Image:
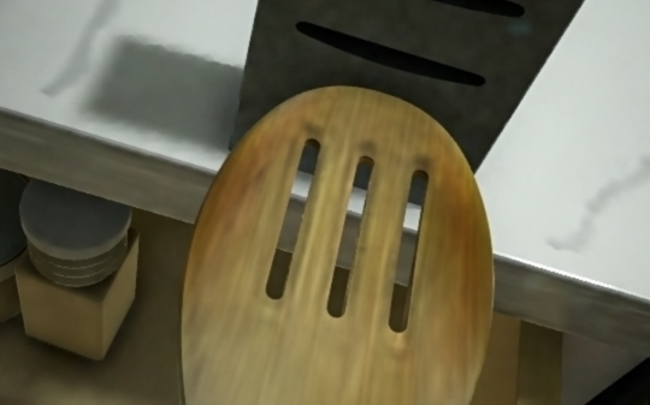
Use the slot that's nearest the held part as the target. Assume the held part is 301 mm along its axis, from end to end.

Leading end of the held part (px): [381, 93]
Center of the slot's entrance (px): [390, 57]
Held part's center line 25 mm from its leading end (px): [364, 178]
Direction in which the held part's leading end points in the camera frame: [0.17, -0.78, 0.60]
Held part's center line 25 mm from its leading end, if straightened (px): [364, 177]
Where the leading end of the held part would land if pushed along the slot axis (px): [387, 67]
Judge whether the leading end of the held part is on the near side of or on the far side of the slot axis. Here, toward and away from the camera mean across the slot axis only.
Far side
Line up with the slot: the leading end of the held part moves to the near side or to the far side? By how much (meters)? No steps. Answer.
0.0035 m to the near side
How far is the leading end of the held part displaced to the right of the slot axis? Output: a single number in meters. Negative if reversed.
-0.0001
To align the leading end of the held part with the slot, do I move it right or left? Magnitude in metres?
0.0001 m right
